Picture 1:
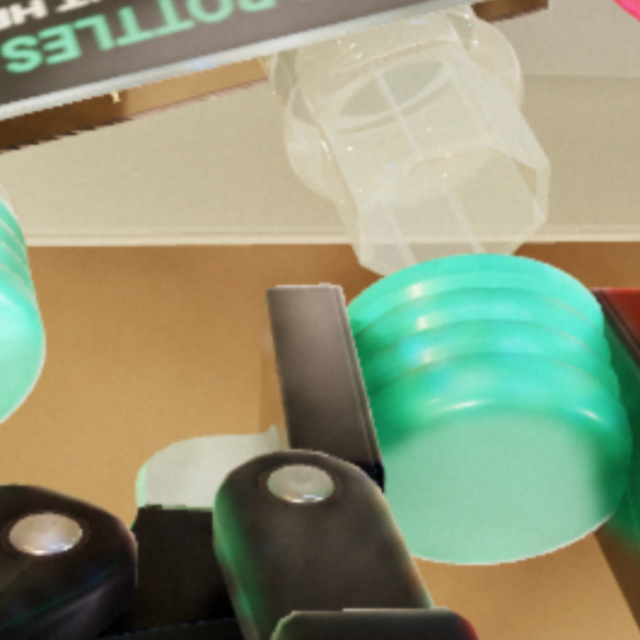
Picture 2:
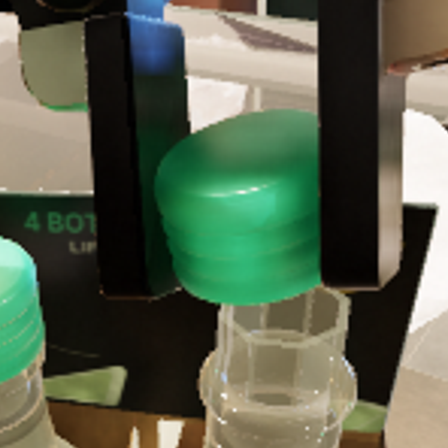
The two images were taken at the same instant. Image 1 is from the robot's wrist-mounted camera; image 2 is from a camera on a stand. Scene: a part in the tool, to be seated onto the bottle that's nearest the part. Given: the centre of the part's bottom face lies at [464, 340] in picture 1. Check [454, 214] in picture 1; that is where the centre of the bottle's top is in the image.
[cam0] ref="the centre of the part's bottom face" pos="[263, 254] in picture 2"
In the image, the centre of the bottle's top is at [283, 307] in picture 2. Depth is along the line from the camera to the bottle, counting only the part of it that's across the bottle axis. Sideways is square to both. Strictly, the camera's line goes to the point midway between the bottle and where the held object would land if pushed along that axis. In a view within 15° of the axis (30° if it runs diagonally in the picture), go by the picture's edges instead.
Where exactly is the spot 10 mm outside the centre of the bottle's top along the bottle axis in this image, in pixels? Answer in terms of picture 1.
[490, 287]
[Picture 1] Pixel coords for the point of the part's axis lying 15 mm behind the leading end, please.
[487, 473]
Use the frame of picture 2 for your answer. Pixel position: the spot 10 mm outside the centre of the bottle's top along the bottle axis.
[289, 253]
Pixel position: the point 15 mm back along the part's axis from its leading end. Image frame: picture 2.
[246, 162]
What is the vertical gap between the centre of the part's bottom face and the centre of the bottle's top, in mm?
12.2 mm
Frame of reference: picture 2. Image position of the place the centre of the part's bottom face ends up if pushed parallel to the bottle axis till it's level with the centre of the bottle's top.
[258, 321]
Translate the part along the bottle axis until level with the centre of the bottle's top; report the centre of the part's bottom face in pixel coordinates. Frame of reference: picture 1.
[421, 250]
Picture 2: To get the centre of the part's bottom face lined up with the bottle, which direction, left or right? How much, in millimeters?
Right, 3.6 mm
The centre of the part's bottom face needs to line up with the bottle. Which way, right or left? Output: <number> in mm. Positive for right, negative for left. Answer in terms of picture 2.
3.6
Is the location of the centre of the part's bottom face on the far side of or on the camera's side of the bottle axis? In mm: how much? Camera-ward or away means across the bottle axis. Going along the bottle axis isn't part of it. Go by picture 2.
Camera's side, 3.8 mm
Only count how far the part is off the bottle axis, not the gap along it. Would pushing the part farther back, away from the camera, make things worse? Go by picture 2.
No
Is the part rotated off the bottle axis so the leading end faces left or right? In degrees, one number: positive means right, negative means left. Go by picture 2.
12
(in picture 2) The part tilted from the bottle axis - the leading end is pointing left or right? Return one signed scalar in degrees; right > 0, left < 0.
12
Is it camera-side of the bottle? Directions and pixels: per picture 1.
No.
